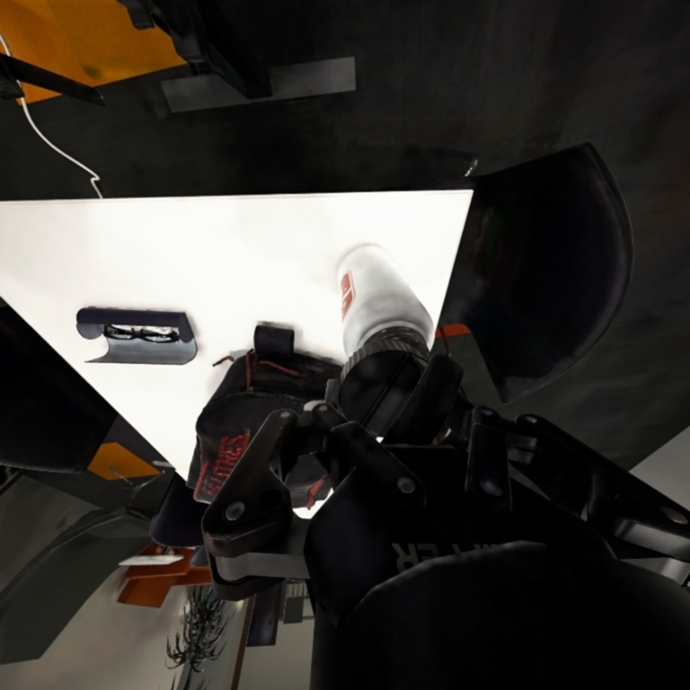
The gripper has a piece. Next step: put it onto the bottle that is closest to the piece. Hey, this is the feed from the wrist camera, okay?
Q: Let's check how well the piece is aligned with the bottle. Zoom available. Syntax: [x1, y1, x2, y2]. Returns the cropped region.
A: [260, 270, 490, 500]
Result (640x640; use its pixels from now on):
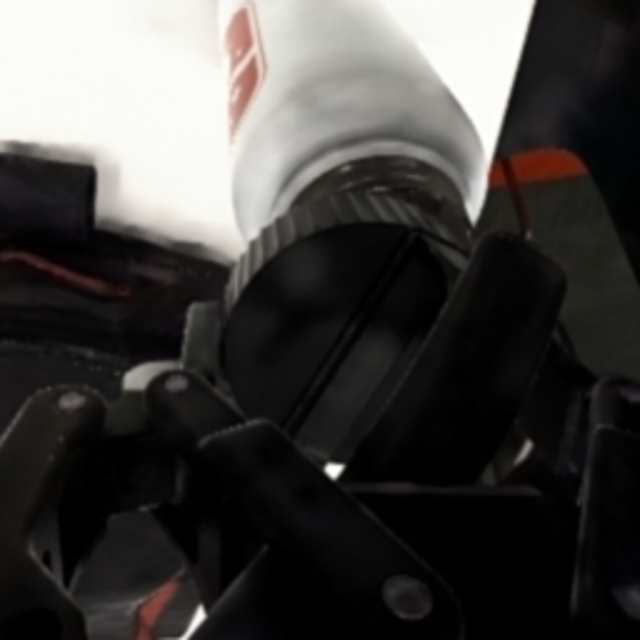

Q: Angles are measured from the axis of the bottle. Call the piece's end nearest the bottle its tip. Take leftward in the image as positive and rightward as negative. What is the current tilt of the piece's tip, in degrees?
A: 3.4°

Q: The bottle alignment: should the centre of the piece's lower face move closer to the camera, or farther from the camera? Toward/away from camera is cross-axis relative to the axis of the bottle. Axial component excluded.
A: Farther

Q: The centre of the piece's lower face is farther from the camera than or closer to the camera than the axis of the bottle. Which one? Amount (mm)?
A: 8.7 mm closer

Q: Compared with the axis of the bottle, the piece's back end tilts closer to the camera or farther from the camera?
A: Closer

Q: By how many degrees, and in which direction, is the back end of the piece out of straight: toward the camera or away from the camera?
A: 16.9°, toward the camera
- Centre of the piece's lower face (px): (348, 307)
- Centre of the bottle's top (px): (382, 262)
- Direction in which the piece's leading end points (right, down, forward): [0.00, -0.34, 0.94]
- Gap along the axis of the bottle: 22.6 mm
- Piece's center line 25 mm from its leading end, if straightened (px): (366, 382)
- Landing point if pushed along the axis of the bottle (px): (334, 253)
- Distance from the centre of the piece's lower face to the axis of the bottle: 15.8 mm
